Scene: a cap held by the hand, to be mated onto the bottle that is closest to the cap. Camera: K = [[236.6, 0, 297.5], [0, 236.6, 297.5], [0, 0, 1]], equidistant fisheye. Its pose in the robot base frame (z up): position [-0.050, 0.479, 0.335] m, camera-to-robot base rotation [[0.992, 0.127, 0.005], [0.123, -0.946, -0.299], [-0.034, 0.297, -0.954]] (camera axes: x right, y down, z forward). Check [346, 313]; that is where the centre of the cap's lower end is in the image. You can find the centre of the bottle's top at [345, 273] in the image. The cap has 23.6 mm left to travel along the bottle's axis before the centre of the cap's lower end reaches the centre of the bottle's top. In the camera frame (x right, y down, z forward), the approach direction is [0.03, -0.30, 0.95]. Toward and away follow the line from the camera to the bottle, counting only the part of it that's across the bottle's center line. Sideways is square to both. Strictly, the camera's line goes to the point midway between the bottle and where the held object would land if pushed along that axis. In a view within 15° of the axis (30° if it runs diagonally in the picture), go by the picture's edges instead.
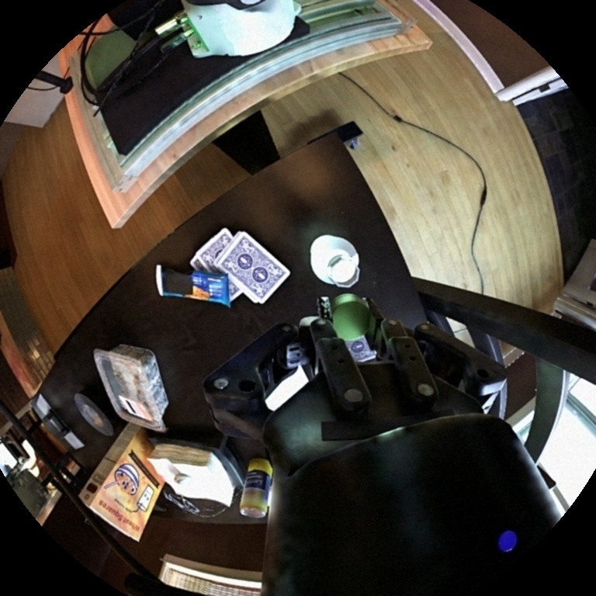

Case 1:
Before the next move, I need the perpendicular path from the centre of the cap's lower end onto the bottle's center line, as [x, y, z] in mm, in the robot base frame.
[-1.2, 22.7, 0.0]
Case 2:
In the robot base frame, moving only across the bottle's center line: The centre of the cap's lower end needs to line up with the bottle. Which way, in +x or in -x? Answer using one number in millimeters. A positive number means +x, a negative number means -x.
-1.2
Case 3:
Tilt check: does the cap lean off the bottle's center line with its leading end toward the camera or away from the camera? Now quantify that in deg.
0°
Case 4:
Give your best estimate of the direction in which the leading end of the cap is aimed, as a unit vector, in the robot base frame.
[-0.01, -0.01, -1.00]
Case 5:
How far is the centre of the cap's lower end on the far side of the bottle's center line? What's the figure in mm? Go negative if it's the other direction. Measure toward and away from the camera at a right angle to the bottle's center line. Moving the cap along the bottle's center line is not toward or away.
+18.3
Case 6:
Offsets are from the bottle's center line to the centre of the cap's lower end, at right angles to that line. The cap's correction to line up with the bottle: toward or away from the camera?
Toward
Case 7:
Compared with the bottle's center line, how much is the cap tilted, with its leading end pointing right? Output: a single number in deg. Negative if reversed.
0
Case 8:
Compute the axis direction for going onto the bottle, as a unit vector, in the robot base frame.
[0.00, 0.00, -1.00]
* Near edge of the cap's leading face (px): [336, 296]
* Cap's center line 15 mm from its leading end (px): [350, 321]
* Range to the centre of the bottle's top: 17.9 cm
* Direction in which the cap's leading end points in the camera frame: [0.03, -0.29, 0.96]
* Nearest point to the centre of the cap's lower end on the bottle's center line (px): [351, 280]
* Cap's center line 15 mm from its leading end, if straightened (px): [350, 321]
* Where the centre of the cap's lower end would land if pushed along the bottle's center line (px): [341, 302]
